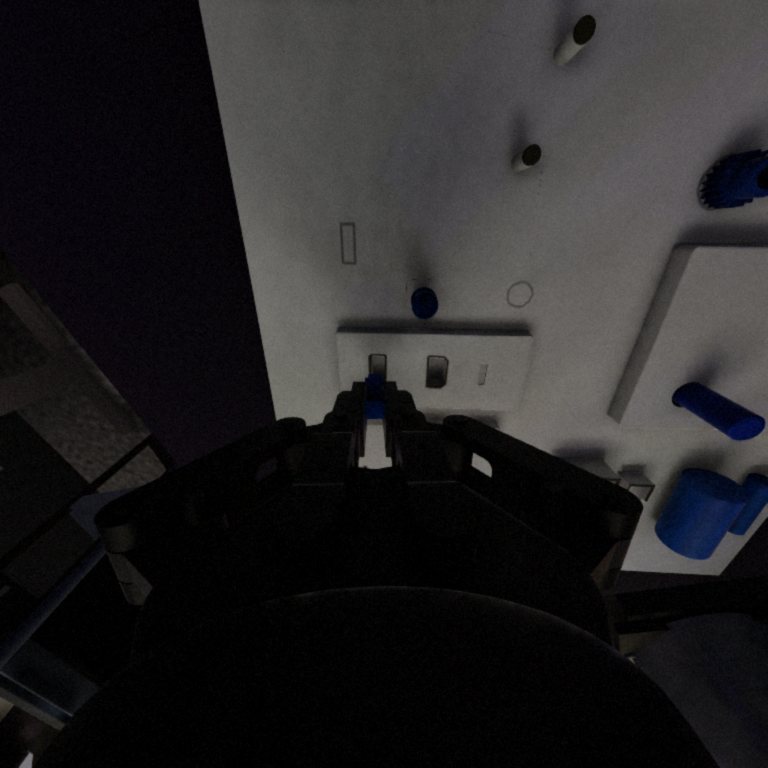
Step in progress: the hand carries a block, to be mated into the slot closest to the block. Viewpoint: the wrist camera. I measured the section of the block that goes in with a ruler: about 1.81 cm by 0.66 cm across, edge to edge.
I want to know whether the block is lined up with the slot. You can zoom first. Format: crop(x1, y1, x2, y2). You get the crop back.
crop(330, 320, 440, 430)
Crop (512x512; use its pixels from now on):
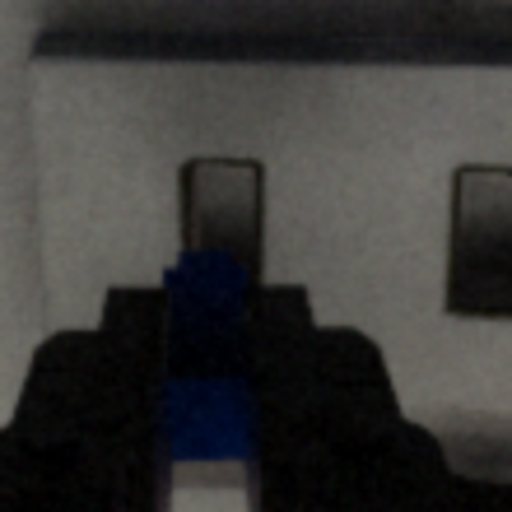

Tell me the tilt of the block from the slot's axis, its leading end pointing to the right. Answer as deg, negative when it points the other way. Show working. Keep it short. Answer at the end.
Leading end at [210, 318]
20 mm back along its center line: [212, 393]
If it were straight, that would be at [195, 405]
The difference has a component of 15.1 px to the right
At about 9.28 px/mm, that's 15.1 / 9.28 = 1.6 mm
Its back end leans asin(1.6 / 20) = 5° that way, so its leading end points to the left
Answer: -5

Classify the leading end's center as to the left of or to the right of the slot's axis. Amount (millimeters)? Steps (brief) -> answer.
Leading end at [210, 318], slot at [222, 235]
Gap along the axis ≈ 23.8 mm
Pushed straight in, it lands at [223, 236]
Its miss has a component of 1.1 px to the right
Scale that way ≈ 7.4 px/mm
Offset = 1.1 / 7.4 = 0.1 mm
Answer: 0.1 mm right

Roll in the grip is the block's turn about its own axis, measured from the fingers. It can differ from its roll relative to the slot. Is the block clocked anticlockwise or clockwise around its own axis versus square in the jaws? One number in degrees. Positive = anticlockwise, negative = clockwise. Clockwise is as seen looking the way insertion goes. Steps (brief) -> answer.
Across its leading end, its midline runs from [183, 320] to [236, 316]
Square in the fingers, that would run from [183, 319] to [236, 318]
So it's rolled about 3° anticlockwise
Answer: +3
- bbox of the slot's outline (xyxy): [189, 165, 254, 303]
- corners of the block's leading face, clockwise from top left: [177, 251], [231, 247], [241, 383], [189, 387]
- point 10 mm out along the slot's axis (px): [217, 267]
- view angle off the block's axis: 24°
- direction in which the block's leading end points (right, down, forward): [-0.04, -0.39, 0.92]
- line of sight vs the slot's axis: 25°
